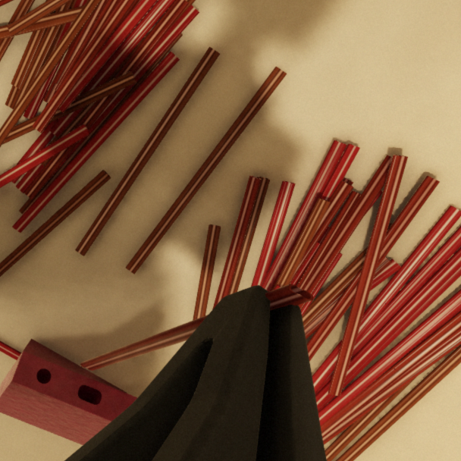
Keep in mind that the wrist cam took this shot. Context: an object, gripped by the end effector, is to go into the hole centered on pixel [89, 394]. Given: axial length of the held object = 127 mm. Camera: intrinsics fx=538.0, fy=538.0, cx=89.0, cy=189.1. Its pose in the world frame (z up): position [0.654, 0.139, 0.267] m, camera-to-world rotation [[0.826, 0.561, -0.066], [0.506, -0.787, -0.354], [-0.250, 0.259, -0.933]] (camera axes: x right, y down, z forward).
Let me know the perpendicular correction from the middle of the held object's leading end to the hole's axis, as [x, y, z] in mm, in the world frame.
[9.8, -0.3, 0.4]

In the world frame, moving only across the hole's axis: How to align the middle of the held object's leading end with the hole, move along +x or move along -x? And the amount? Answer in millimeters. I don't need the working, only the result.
9.8 mm +x

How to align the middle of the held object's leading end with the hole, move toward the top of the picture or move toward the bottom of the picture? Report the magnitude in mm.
5.4 mm down

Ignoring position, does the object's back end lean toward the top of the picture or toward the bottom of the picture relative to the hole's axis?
down

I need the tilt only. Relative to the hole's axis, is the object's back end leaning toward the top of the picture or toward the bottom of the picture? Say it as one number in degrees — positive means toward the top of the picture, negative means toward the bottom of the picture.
-8

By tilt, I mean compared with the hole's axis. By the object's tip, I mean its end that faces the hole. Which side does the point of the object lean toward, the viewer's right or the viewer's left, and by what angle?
The viewer's left, 3°

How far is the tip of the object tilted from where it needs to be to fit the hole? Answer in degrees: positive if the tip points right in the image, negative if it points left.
-3°

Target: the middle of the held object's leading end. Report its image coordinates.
[87, 366]

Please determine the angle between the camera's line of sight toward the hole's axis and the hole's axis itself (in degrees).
22

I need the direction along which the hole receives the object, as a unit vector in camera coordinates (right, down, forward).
[-0.30, 0.53, 0.79]

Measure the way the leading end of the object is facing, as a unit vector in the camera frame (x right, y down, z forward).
[-0.34, 0.40, 0.85]

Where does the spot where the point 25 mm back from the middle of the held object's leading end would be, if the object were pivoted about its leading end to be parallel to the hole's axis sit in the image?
[107, 347]

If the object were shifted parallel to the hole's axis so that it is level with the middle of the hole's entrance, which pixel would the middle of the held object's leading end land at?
[71, 380]
